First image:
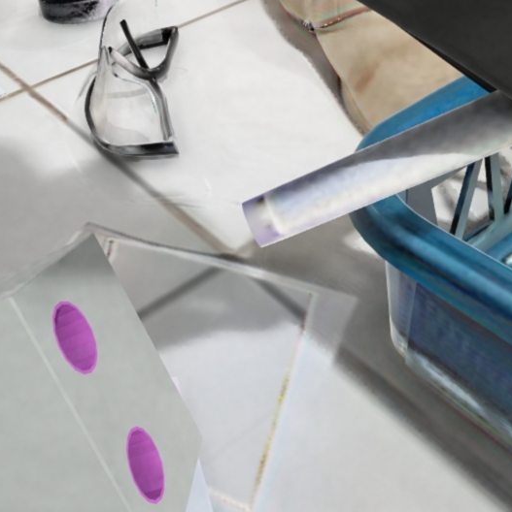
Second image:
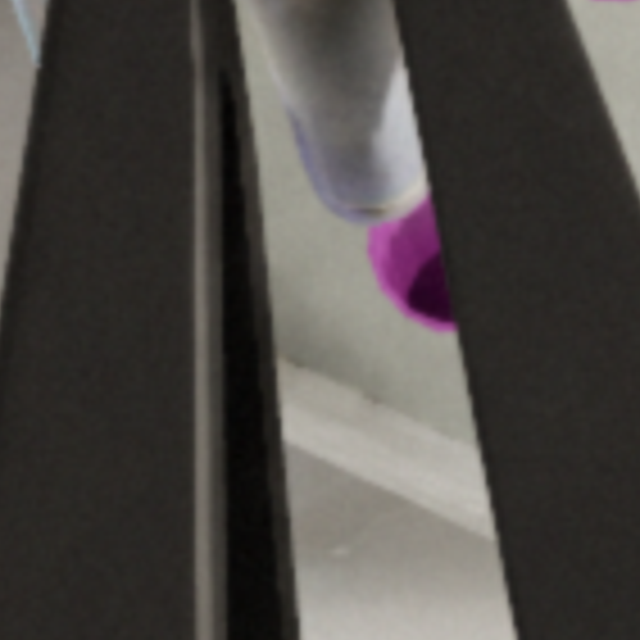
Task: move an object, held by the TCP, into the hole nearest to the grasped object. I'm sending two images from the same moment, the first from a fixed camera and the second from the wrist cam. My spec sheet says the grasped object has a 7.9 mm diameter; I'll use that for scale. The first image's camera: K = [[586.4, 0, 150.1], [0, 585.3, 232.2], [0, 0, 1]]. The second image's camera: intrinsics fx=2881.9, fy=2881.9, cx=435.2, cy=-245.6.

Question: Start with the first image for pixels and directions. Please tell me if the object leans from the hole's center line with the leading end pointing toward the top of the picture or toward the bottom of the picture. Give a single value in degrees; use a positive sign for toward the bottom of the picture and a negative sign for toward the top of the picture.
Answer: -1
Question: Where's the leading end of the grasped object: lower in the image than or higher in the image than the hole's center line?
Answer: Higher
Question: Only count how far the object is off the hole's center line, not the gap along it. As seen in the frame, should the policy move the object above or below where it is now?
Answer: Below
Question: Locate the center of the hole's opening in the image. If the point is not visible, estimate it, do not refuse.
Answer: (75, 336)
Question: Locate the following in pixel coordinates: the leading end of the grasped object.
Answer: (252, 224)
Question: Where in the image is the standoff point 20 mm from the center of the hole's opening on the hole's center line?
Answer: (174, 294)
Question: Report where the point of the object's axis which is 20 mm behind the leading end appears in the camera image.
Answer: (376, 172)
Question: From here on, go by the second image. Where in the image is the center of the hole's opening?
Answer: (462, 238)
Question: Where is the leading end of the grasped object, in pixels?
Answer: (371, 162)
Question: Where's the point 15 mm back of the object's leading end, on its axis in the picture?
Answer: (351, 86)
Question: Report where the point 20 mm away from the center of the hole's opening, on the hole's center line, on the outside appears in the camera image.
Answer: (442, 165)
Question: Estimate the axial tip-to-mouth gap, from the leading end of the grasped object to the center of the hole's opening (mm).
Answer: 37
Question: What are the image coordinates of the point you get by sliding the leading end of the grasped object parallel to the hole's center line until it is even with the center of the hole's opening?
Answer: (419, 298)
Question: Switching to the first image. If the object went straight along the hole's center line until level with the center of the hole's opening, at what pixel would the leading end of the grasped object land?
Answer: (63, 309)
